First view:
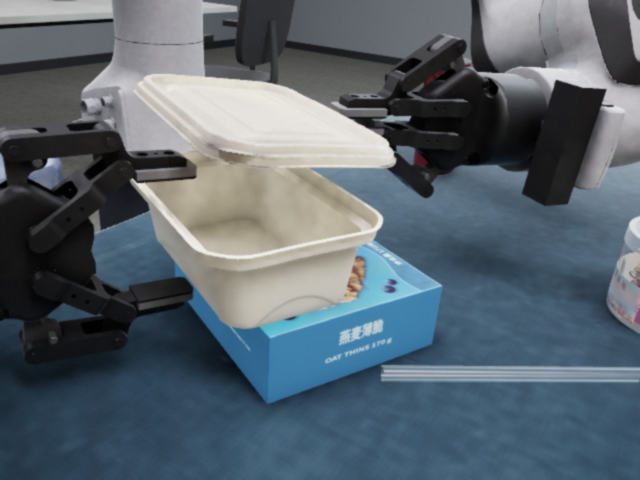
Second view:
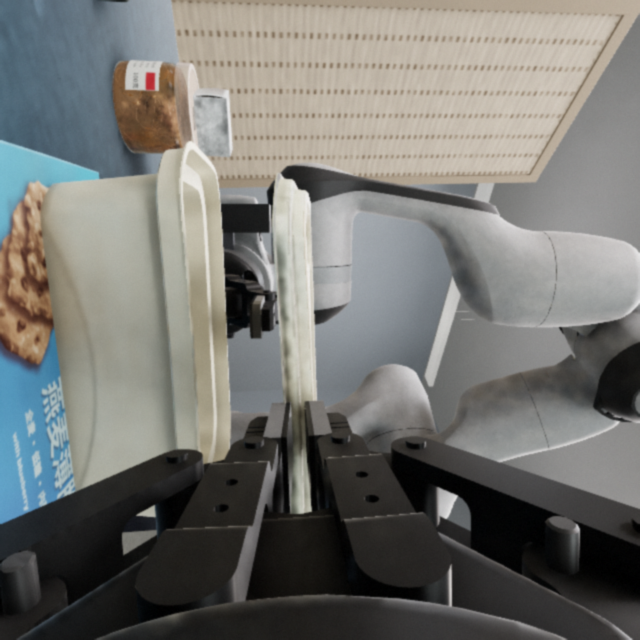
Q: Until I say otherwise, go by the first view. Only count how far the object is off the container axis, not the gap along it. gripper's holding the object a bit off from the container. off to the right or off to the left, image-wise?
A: to the right
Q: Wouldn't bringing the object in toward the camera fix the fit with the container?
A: Yes
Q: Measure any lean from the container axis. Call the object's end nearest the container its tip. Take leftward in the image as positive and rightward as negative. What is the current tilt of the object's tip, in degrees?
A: 6°
